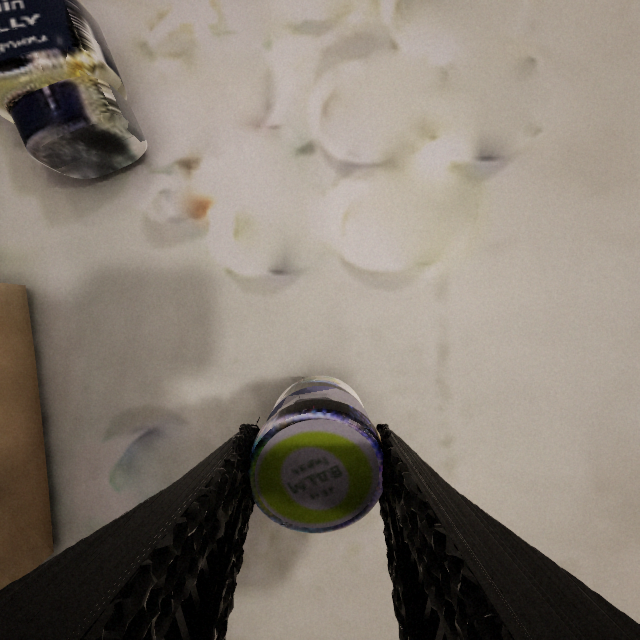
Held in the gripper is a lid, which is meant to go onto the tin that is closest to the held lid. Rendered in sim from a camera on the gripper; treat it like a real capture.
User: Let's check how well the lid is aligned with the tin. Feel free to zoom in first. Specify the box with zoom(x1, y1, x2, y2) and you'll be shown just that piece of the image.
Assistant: zoom(210, 370, 430, 590)
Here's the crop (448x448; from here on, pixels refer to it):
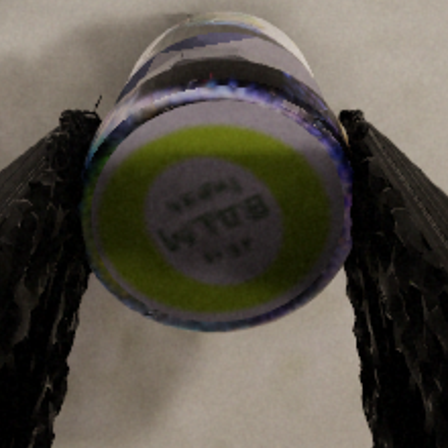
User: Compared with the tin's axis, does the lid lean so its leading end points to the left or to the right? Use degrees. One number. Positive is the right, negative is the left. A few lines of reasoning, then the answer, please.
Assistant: Leading end at (217, 184)
10 mm back along its center line: (215, 235)
If it were straight, that would be at (216, 222)
The difference has a component of 0.8 px to the left
At about 7.46 px/mm, that's 0.8 / 7.46 = 0.1 mm
Its back end leans asin(0.1 / 10) = 1° that way, so its leading end points to the right
So: 1
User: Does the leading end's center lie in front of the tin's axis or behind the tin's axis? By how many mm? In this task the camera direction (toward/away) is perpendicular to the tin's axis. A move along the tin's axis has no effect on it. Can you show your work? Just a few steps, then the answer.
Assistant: Leading end at (217, 184), tin at (217, 163)
Gap along the axis ≈ 5.9 mm
Pushed straight on, it lands at (218, 165)
Its miss has a component of 1.7 px away from the viewer
Scale that way ≈ 6.14 px/mm
Offset = 1.7 / 6.14 = 0.3 mm
So: 0.3 mm behind
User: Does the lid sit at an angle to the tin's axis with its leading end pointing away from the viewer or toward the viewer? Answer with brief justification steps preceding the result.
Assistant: If it were straight, the lid would be seen about 27° from end-on
It's seen about 38° from end-on
Its back end leans 38 - 27 = 11° away from the viewer, so its leading end points toward the viewer
So: toward
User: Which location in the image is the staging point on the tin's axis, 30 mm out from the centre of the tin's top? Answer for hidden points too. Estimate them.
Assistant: (213, 293)
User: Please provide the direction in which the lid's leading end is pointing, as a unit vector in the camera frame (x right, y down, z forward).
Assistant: [0.02, -0.21, 0.98]
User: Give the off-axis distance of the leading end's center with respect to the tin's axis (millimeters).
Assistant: 0.3
